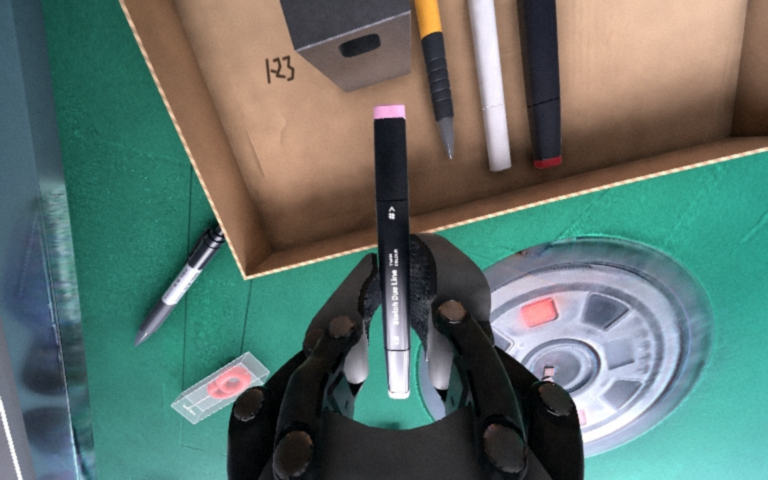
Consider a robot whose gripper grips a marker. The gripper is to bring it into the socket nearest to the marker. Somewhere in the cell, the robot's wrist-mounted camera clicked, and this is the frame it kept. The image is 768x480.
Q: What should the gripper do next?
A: Swing the marker's back end 11 deg right, pivoting on its leading end. Shift the marker 6.0 mm left. Then guide it straight in.

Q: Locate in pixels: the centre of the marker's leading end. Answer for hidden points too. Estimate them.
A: [389, 105]

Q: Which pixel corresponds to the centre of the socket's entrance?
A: [360, 46]

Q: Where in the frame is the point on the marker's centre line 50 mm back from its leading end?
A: [393, 224]

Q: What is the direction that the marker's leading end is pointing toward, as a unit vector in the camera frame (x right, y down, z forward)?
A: [-0.05, -0.94, -0.34]

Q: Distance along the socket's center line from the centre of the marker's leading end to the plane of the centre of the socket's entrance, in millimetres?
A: 22.2 mm

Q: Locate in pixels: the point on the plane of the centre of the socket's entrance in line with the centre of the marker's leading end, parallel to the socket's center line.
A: [375, 41]

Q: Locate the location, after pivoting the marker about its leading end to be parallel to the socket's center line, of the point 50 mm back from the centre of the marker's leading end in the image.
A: [414, 222]
